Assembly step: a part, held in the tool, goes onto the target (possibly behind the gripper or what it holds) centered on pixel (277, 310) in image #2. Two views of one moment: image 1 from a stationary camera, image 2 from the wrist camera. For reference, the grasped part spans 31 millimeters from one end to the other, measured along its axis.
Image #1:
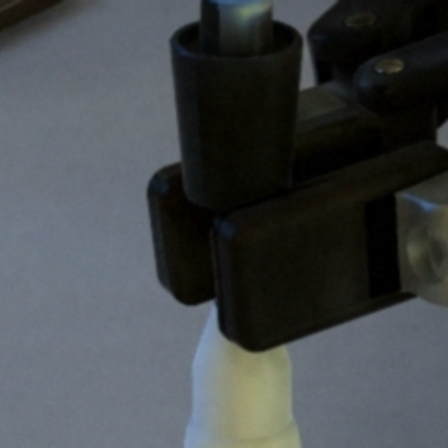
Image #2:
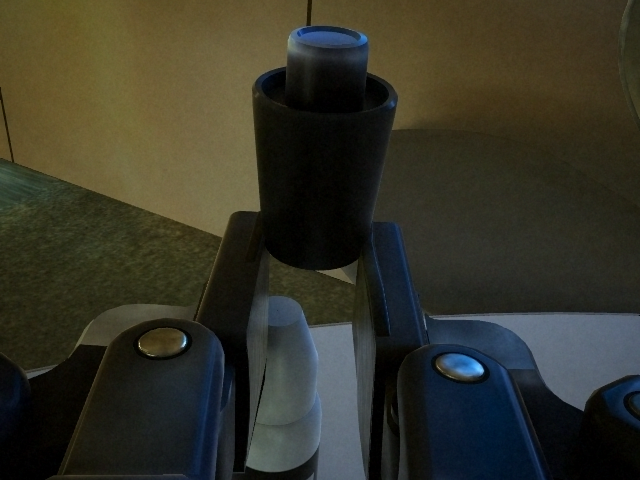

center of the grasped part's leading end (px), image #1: (237, 192)
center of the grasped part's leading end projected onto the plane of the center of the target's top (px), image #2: (309, 321)
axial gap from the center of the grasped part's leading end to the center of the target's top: 1.5 cm
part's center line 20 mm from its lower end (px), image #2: (323, 114)
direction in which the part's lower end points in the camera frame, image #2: [-0.06, 0.84, 0.53]
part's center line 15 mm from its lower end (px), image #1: (236, 95)
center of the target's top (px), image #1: (241, 302)
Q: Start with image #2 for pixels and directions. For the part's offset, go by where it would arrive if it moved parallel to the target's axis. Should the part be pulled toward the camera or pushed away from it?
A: pushed
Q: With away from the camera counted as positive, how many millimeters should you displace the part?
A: 2 mm
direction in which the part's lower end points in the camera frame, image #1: [0.03, 0.92, 0.40]
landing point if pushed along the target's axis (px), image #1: (237, 287)
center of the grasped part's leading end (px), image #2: (314, 242)
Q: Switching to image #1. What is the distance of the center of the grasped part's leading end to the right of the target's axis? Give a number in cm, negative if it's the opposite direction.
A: -0.1
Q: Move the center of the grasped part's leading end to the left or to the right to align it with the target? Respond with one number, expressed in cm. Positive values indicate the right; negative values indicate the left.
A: 0.1
